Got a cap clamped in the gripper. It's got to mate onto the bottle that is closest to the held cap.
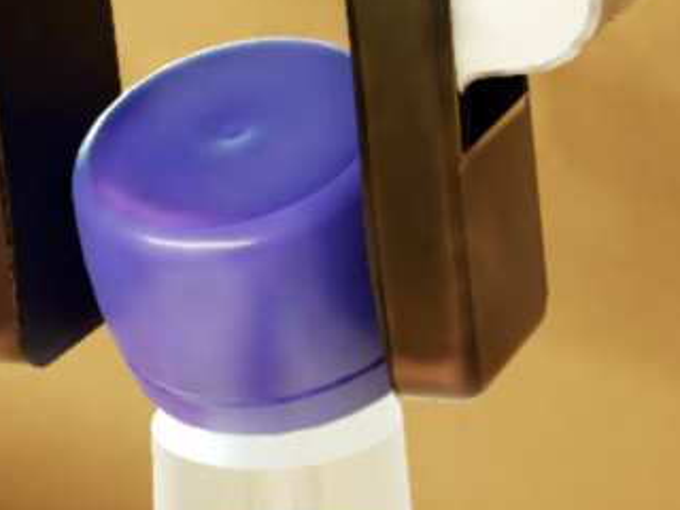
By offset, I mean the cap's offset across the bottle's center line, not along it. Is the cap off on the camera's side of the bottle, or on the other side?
the camera's side

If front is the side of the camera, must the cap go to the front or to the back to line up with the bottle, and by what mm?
To the back, 0.8 mm.

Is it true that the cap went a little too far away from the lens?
No

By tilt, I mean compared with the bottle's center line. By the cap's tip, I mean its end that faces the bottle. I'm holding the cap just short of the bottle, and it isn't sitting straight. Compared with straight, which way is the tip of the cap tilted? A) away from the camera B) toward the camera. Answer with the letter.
A

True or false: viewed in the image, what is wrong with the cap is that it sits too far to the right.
True

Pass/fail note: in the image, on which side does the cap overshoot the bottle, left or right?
Right

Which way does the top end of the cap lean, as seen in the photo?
Left

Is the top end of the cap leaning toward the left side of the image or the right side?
Left side

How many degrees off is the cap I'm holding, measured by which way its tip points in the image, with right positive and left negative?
10.5°
